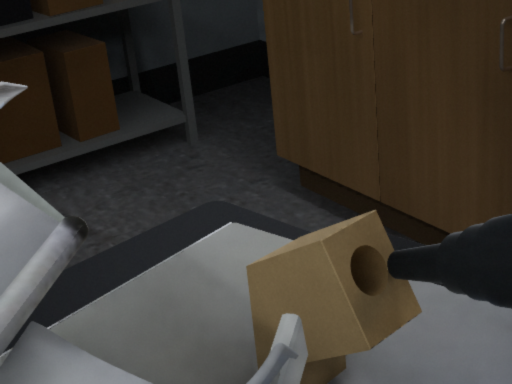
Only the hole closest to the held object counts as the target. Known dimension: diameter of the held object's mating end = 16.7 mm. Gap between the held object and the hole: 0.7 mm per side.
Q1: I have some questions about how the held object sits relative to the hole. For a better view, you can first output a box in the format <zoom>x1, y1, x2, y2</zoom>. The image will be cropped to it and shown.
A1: <zoom>282, 154, 512, 384</zoom>
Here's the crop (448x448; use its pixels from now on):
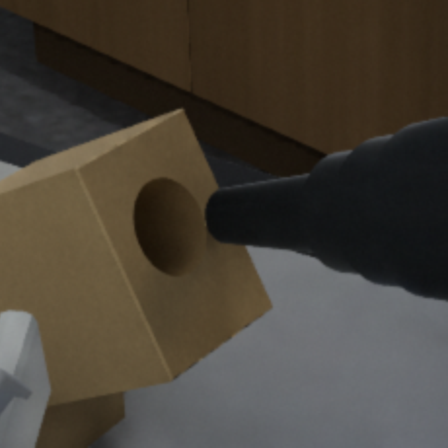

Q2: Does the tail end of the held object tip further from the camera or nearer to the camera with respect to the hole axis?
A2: Nearer

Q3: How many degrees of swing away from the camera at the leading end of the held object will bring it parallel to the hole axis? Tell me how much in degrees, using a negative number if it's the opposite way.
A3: -8

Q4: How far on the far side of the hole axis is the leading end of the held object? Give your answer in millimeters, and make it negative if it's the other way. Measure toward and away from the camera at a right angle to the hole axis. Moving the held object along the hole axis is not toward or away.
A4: 7.5

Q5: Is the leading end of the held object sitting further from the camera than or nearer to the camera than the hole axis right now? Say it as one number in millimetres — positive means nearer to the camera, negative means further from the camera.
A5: -7.5

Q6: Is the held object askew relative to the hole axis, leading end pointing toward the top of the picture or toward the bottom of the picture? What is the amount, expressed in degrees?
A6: Up, 9°

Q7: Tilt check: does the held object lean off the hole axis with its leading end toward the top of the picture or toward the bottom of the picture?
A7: Up
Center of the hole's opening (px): [170, 226]
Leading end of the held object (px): [226, 215]
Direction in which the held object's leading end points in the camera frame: [-0.53, 0.09, 0.84]
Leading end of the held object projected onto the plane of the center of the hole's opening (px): [198, 223]
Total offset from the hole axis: 7.5 mm
